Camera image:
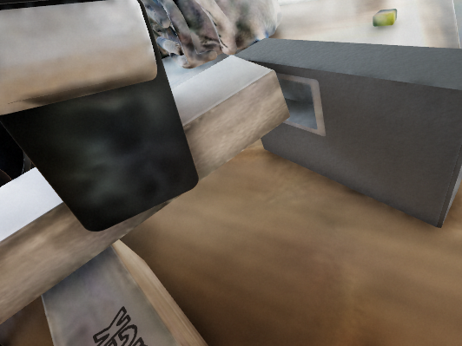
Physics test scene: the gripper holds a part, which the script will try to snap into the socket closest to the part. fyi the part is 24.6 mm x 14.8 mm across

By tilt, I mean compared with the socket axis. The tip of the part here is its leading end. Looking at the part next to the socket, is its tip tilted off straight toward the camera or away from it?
Its tip is tilted off toward the camera.
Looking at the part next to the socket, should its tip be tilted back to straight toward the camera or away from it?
Its tip should be tilted back away from the camera.
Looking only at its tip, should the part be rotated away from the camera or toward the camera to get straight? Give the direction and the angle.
Away from the camera, 13°
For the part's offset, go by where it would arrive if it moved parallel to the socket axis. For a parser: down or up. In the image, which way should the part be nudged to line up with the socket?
down
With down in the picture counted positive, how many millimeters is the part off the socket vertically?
-7.9 mm
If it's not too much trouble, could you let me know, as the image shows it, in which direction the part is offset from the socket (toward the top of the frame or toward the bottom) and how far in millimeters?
Toward the top of the frame, 7.9 mm
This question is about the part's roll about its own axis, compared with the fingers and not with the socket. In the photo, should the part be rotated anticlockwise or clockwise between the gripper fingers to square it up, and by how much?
It should be rotated 3° clockwise between the fingers.
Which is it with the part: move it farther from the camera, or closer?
Move it farther from the camera, 3.4 mm.
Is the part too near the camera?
Yes
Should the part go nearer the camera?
No
